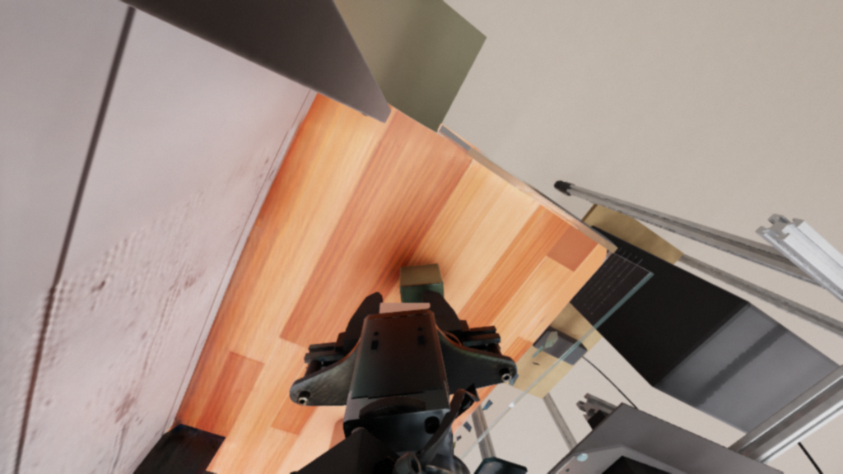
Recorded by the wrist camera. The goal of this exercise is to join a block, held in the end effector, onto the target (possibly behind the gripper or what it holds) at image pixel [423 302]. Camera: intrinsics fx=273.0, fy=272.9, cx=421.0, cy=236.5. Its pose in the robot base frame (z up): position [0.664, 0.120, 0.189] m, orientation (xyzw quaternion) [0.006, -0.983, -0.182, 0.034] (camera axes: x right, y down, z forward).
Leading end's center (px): (404, 321)
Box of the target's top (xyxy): [399, 282, 445, 322]
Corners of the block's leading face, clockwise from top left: (380, 301), (429, 301), (426, 340), (379, 340)
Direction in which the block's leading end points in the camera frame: [-0.07, -0.37, 0.93]
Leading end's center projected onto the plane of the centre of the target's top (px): (404, 303)
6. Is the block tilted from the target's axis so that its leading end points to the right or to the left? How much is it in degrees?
1° left
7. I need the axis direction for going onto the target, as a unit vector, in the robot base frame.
[0.00, 0.00, -1.00]
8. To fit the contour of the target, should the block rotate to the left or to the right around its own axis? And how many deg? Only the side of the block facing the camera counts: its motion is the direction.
8° left
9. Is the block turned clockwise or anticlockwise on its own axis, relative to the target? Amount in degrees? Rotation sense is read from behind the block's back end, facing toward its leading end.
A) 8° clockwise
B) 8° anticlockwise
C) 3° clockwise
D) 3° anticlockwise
A
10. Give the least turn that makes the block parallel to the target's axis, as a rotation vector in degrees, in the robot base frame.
[0, 1, 0]
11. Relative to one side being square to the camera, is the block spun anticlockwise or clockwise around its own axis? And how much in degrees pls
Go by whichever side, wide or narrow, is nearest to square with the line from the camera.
3° clockwise
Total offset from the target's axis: 13.1 mm
